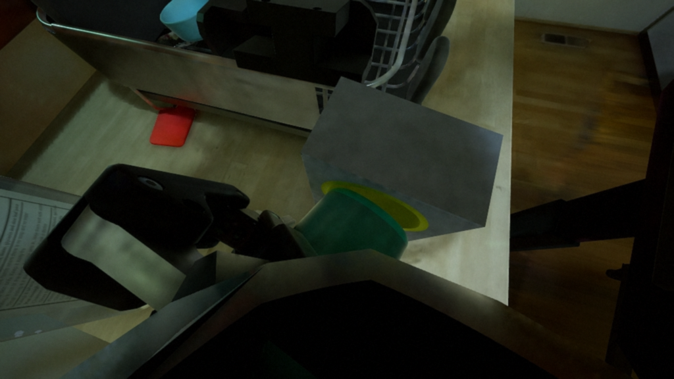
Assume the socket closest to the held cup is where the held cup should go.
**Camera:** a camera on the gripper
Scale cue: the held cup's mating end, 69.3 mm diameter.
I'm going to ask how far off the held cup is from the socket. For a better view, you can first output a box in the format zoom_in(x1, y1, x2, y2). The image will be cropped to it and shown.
zoom_in(270, 110, 450, 290)
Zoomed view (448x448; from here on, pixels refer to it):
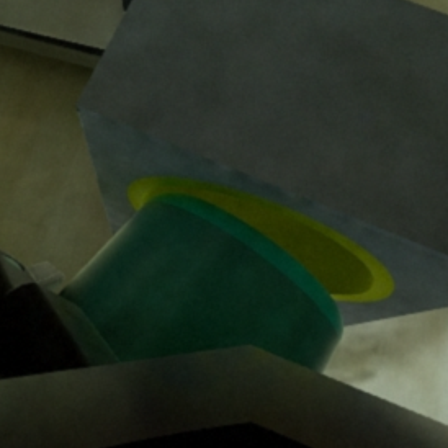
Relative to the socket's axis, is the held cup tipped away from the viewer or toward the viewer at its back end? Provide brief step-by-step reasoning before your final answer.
If it were straight, the held cup would be seen about 76° from end-on
It's seen about 75° from end-on
Its back end leans 76 - 75 = 1° toward the viewer, so its leading end points away from the viewer
Answer: Toward
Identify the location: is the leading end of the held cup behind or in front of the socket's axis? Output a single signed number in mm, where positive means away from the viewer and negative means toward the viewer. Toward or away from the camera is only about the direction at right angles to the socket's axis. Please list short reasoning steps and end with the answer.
Leading end at (243, 263), socket at (250, 245)
Gap along the axis ≈ 7.6 mm
Pushed straight in, it lands at (252, 239)
Its miss has a component of 6.7 px toward the viewer
Scale that way ≈ 0.94 px/mm
Offset = 6.7 / 0.94 = 7.1 mm
Answer: -7.1
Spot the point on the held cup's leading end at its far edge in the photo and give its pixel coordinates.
(233, 286)
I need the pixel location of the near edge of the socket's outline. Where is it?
(265, 207)
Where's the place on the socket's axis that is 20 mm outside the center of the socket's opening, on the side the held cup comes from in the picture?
(227, 307)
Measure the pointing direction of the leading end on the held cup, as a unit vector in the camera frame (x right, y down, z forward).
[0.60, -0.75, 0.27]
